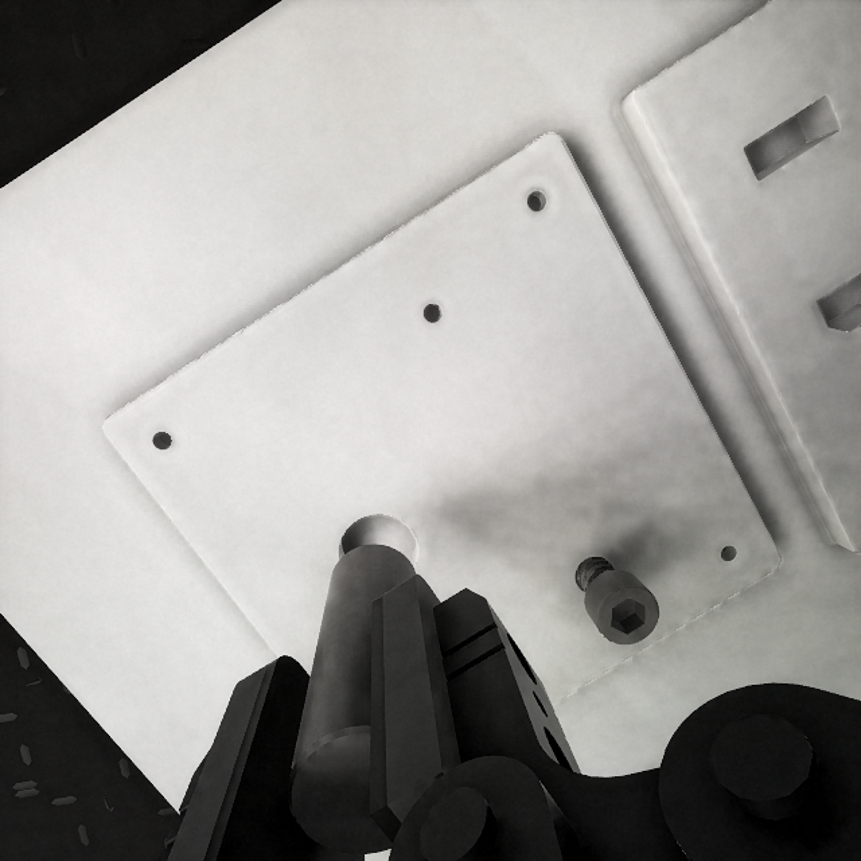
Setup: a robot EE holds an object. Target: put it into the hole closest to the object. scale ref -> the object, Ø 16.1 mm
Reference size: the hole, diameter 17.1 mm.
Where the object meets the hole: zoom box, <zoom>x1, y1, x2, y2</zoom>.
<zoom>230, 450, 620, 840</zoom>
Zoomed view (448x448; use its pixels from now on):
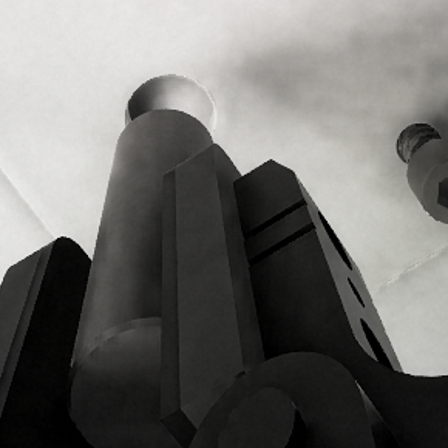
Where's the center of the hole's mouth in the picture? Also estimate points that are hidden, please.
(170, 118)
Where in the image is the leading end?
(165, 154)
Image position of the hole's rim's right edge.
(215, 118)
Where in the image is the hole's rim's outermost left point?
(125, 118)
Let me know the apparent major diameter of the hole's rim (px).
90 px
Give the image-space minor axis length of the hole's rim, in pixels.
84 px
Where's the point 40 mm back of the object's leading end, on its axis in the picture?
(156, 327)
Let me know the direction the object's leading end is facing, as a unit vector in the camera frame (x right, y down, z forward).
[-0.07, -0.21, 0.98]
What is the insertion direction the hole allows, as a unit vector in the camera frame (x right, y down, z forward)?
[-0.08, -0.19, 0.98]
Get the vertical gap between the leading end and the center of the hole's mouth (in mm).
20 mm
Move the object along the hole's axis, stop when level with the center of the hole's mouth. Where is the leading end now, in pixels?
(166, 106)
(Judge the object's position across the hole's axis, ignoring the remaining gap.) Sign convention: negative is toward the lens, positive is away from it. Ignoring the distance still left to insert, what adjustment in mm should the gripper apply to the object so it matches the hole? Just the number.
2
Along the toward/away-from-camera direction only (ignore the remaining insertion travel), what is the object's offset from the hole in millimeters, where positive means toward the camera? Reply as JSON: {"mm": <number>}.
{"mm": 2}
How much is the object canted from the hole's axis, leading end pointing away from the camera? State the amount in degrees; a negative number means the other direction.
-0.8
